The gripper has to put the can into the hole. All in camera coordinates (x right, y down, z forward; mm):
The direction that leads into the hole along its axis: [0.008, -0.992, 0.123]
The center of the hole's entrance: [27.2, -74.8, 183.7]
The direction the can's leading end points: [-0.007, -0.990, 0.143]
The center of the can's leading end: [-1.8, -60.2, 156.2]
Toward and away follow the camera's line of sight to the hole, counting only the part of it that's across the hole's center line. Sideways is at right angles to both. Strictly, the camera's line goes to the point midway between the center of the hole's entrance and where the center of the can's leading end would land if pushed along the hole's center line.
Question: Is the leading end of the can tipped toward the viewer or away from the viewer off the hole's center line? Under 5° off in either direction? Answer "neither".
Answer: neither

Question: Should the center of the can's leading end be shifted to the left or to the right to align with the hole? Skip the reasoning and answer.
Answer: Right

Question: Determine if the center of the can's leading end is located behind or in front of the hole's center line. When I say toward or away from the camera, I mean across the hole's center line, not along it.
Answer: In front

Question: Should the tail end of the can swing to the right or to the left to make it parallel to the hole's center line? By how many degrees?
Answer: 1° left
